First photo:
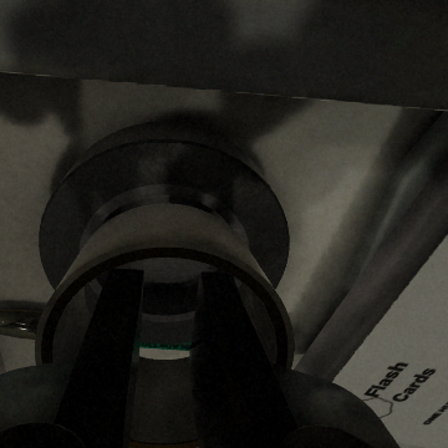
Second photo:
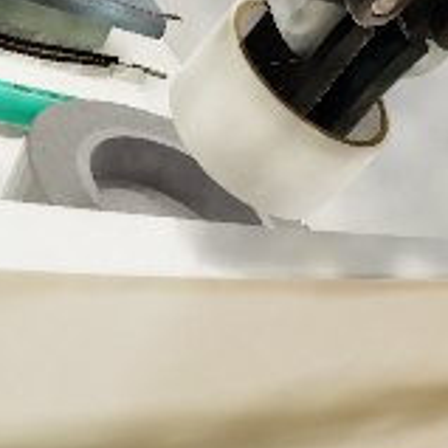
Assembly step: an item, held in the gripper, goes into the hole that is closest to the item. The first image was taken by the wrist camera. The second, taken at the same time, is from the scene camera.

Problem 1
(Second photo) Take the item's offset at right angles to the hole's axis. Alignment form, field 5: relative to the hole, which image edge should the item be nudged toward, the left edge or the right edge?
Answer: Left edge

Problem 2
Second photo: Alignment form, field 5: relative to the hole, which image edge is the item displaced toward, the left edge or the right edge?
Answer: Right edge

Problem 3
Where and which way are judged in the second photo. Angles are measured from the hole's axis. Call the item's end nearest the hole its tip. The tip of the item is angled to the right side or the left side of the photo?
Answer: It is angled to the left side.

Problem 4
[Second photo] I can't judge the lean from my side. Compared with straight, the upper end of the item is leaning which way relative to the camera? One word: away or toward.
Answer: toward

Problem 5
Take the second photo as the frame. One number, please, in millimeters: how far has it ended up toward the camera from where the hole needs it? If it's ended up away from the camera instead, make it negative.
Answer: +7 mm

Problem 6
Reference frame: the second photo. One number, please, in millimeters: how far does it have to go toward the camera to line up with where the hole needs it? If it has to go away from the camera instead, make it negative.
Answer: -7 mm
